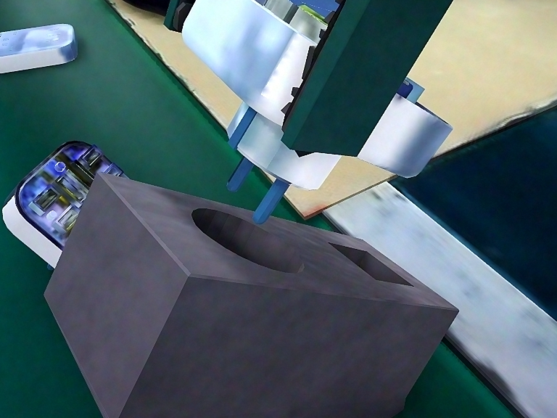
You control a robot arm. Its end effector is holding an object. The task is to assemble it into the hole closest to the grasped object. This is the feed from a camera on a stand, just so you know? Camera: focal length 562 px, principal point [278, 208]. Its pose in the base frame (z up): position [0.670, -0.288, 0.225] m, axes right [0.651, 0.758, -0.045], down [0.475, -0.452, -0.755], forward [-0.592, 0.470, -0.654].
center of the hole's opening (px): [248, 239]
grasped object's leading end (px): [242, 206]
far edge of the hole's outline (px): [255, 224]
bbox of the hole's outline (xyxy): [191, 208, 304, 273]
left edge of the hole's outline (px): [192, 210]
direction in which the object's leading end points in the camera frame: [-0.53, 0.79, 0.31]
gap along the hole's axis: 5.9 mm
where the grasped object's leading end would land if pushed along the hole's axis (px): [235, 221]

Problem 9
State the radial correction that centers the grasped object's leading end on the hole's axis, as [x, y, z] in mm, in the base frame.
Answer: [13.2, -4.2, 3.5]

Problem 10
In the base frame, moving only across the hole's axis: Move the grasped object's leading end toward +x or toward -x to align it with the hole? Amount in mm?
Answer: +x, 13.2 mm

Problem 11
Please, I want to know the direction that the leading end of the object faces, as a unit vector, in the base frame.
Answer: [-0.15, -0.61, -0.77]

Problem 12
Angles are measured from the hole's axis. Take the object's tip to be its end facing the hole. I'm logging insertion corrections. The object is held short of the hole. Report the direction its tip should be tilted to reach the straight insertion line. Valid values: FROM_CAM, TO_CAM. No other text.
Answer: TO_CAM

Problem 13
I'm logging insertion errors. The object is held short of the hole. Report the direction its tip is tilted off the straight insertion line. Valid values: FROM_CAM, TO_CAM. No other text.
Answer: FROM_CAM

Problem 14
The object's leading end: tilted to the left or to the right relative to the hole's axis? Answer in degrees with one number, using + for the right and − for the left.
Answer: -6

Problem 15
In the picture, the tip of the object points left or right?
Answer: left

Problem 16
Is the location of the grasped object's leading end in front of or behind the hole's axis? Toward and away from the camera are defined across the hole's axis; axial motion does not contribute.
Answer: behind

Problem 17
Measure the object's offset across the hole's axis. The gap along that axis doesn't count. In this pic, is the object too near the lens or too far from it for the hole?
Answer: Too far

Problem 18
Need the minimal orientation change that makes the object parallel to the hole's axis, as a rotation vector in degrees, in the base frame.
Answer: [-1, -7, 5]
